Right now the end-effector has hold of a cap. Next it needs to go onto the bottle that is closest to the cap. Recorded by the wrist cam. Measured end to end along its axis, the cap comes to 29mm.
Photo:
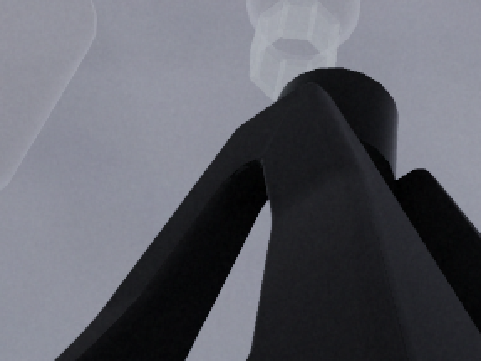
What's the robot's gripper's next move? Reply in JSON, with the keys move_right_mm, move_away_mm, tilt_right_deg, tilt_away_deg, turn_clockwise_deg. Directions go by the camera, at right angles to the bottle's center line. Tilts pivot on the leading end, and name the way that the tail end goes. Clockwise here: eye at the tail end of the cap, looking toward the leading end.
{"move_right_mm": -7.7, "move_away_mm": -2.8, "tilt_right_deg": 2, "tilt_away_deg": -5, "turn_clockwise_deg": 0}

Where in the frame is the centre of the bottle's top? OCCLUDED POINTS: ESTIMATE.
[291, 67]

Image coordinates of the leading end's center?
[336, 114]

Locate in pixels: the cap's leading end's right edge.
[398, 124]

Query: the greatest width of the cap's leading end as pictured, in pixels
123 px

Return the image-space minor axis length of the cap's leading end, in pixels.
91 px

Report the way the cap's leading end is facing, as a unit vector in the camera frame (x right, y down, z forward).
[0.09, -0.56, 0.82]

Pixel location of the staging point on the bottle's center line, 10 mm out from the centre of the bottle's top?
[284, 106]

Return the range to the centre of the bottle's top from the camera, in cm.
12.5 cm

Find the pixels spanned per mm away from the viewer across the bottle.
5.4

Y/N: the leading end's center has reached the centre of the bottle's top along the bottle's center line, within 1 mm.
No

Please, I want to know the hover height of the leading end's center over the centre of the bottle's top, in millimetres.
7 mm

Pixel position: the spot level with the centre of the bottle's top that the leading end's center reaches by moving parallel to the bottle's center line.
[339, 88]

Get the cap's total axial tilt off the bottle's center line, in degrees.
6°
